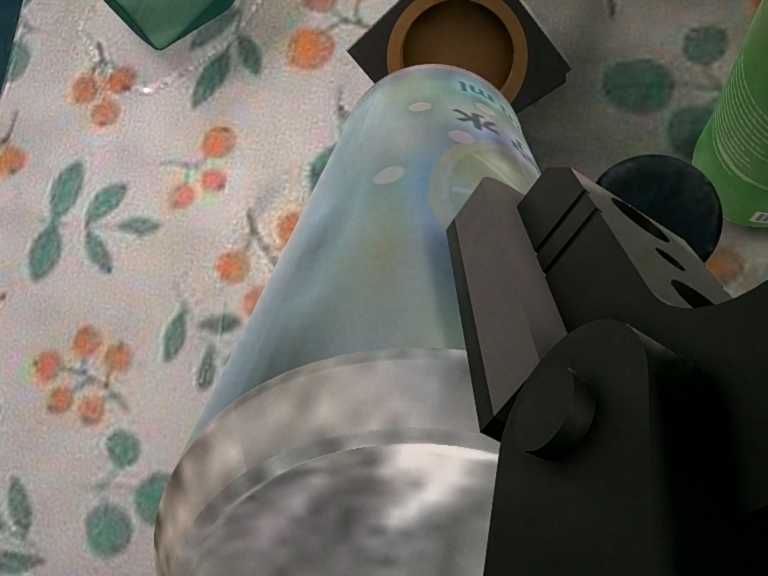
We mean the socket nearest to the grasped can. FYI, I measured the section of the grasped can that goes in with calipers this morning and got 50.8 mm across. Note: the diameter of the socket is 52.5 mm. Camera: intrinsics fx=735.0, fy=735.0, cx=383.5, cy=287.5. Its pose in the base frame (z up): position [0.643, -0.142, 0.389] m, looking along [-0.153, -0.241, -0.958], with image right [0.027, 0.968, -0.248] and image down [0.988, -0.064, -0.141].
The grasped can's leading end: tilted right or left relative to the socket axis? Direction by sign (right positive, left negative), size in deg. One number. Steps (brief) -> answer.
Leading end at (431, 158)
50 mm back along its center line: (429, 227)
If it were straight, that would be at (413, 227)
The difference has a component of 16.6 px right
At about 4.62 px/mm, that's 16.6 / 4.62 = 3.6 mm
Its tail end leans asin(3.6 / 50) = 4° that way, so its leading end points left
Answer: -4

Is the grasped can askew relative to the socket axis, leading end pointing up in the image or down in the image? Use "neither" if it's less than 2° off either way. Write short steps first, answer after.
Leading end at (431, 158)
50 mm back along its center line: (429, 227)
If it were straight, that would be at (413, 227)
The difference has a component of 0.6 px up in the image
At about 4.28 px/mm, that's 0.6 / 4.28 = 0.1 mm
Its tail end leans asin(0.1 / 50) = 0° that way
Answer: neither

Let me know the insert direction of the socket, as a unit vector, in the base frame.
[-0.58, -0.05, -0.81]

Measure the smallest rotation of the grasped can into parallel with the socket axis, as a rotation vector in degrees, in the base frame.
[3, -1, -2]

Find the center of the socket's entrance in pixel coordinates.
(456, 60)

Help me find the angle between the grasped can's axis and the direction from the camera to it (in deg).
17

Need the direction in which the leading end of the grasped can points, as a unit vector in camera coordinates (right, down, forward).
[0.06, -0.46, 0.89]

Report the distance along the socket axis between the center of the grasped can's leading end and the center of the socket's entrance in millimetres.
Can't tell exactly when looking along the axis: about 128 to 164 mm. A look from the side would settle it.

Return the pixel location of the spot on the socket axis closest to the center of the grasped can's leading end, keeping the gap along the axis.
(429, 160)

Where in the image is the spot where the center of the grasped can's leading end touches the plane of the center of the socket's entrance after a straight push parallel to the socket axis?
(457, 59)
